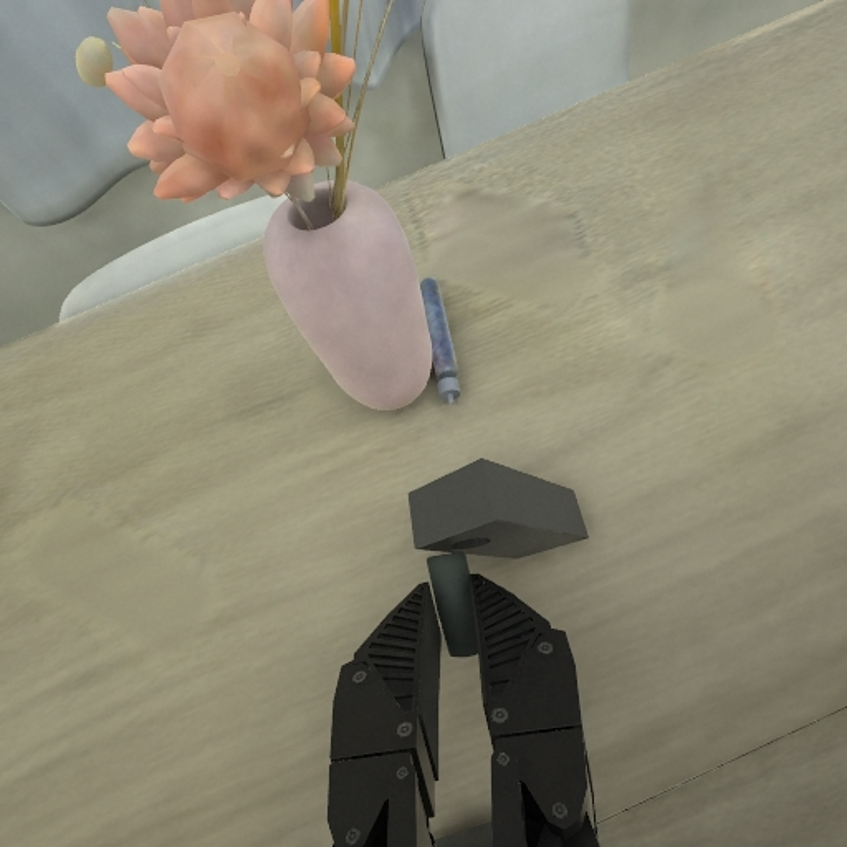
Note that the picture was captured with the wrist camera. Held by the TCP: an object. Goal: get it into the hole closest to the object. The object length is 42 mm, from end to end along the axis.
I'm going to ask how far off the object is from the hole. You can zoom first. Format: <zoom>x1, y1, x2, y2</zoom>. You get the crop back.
<zoom>350, 510, 550, 710</zoom>
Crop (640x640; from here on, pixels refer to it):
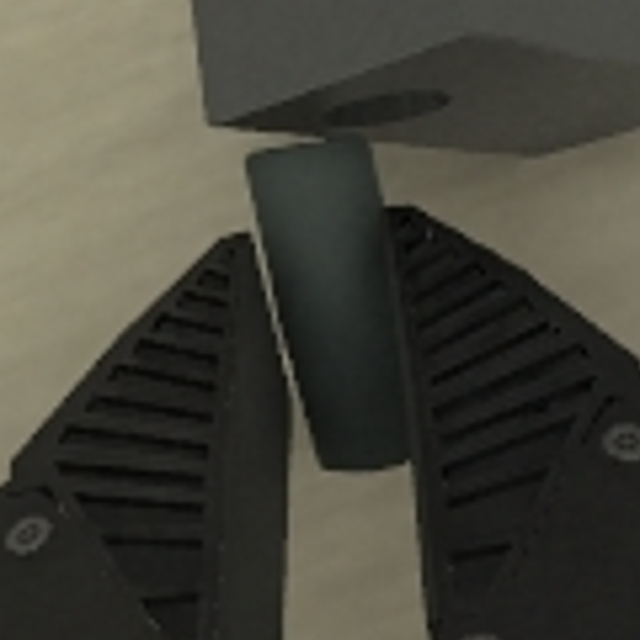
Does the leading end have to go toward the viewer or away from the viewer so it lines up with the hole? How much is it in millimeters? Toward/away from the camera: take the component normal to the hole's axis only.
Can't tell exactly from this view: somewhere between 1.0 mm toward and 14.0 mm away. I'd look again from closer, or from another side.
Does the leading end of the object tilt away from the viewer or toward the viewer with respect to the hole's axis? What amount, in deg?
Toward, 11 deg
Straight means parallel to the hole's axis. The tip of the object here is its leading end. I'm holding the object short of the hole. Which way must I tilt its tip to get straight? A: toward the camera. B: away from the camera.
B
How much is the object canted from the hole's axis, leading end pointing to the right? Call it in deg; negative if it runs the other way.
-1
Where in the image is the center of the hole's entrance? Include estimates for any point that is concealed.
[384, 109]
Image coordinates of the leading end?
[305, 142]
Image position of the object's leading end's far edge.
[306, 142]
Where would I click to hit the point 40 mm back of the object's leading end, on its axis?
[359, 449]
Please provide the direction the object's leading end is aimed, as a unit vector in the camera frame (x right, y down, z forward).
[-0.17, -0.94, 0.30]
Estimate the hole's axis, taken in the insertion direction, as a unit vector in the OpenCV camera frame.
[-0.13, -0.87, 0.48]
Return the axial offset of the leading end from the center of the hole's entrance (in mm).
3.2 mm
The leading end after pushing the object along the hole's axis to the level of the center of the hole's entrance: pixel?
[301, 119]
